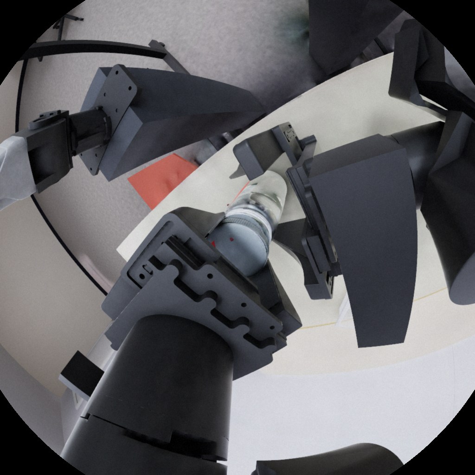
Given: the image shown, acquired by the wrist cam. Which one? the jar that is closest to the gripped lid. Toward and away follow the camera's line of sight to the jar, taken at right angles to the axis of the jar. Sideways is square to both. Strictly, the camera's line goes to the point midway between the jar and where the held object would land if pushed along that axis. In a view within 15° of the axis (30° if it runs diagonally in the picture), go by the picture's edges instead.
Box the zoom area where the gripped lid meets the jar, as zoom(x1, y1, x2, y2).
zoom(190, 170, 310, 290)
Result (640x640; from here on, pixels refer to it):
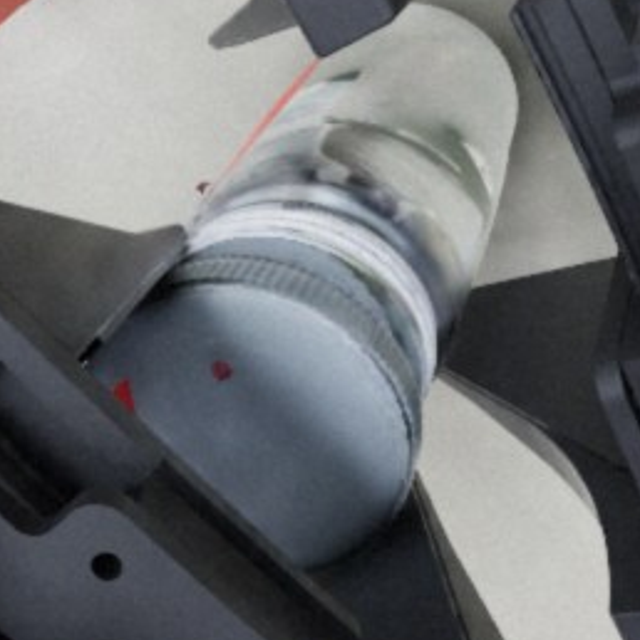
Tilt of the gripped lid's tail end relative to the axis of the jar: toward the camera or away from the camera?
toward
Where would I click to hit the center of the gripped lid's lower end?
[256, 408]
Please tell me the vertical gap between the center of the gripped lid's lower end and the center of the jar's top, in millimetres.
6.7 mm
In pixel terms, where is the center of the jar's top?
[283, 357]
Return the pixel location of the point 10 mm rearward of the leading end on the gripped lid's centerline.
[237, 441]
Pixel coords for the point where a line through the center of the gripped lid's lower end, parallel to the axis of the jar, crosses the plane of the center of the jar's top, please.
[269, 383]
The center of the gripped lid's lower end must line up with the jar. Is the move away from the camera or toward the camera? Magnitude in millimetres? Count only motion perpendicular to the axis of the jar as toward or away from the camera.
toward, 6.2 mm
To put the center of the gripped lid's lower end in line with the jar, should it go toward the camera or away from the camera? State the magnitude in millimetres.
toward, 6.2 mm
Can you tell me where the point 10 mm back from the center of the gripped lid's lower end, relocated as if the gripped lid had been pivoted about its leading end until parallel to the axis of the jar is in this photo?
[234, 449]
